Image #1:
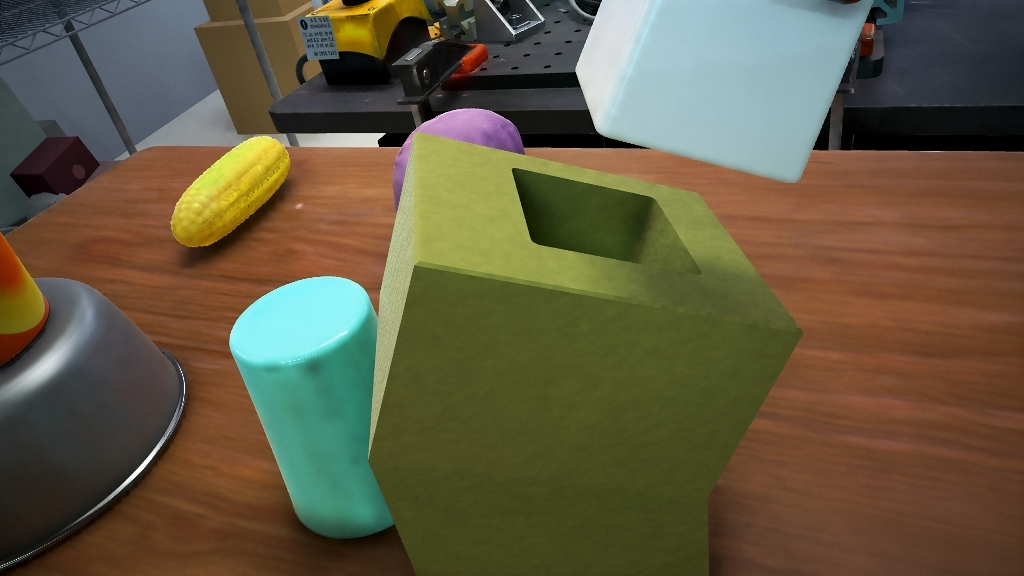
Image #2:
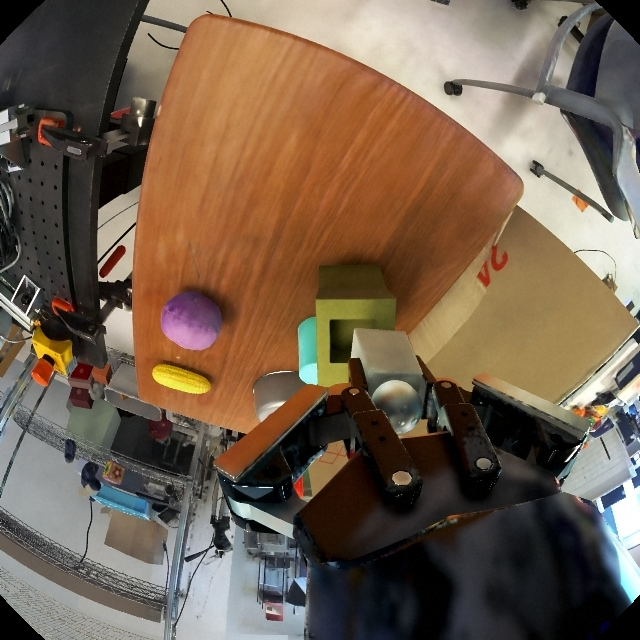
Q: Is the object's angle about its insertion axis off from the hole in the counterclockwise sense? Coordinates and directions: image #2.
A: No.
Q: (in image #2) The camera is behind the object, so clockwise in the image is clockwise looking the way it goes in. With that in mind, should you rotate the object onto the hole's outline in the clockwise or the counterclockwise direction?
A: Rotate it in the counterclockwise direction.
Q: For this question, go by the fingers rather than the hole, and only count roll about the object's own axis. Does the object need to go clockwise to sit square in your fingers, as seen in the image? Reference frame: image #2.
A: No
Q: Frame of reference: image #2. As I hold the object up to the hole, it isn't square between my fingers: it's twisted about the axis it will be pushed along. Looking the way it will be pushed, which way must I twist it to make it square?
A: Counterclockwise
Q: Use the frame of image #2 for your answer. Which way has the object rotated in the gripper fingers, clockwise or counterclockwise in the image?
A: Clockwise
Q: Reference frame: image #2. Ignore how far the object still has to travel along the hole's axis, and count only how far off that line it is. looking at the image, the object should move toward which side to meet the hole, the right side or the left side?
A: the left side
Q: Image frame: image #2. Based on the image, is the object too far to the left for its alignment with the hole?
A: No
